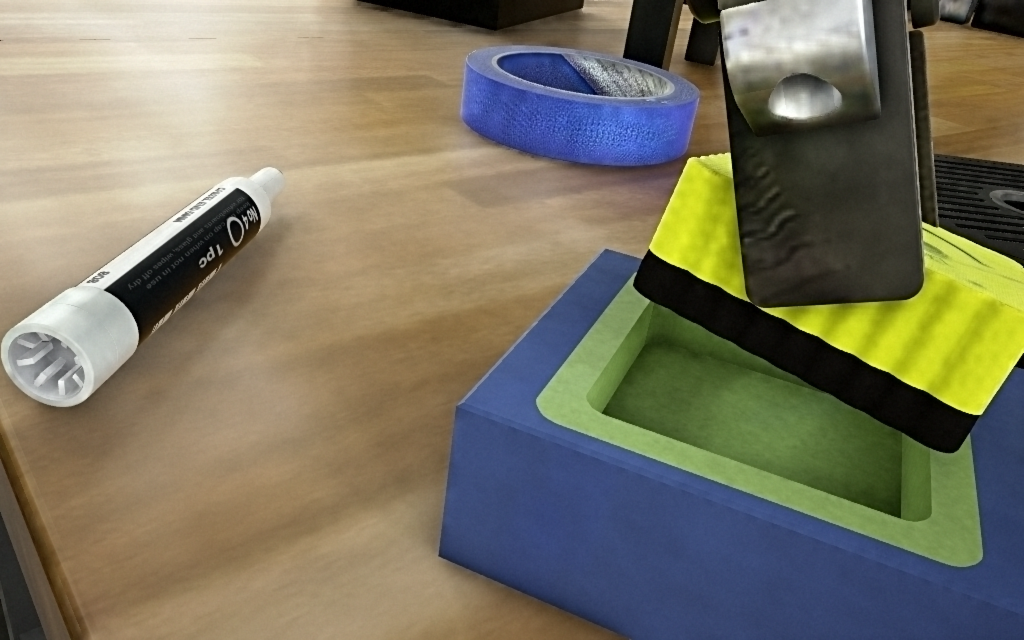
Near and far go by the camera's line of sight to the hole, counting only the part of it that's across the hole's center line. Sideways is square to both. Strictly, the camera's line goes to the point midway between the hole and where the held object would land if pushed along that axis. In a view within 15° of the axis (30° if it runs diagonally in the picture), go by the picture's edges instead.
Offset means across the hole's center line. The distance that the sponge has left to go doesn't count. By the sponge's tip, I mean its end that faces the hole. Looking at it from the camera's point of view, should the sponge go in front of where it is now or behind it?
front

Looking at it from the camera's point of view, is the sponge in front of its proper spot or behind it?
behind

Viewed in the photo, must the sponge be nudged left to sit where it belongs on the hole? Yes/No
Yes

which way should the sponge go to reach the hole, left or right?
left

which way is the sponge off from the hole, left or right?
right

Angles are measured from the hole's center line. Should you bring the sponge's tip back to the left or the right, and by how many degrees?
The right, 9°

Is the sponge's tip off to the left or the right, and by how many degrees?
The left, 9°

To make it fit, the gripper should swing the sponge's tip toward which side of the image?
Right

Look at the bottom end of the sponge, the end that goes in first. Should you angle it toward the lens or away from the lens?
away

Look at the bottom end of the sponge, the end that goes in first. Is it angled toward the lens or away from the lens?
toward

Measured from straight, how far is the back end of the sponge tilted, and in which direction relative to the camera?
9°, away from the camera
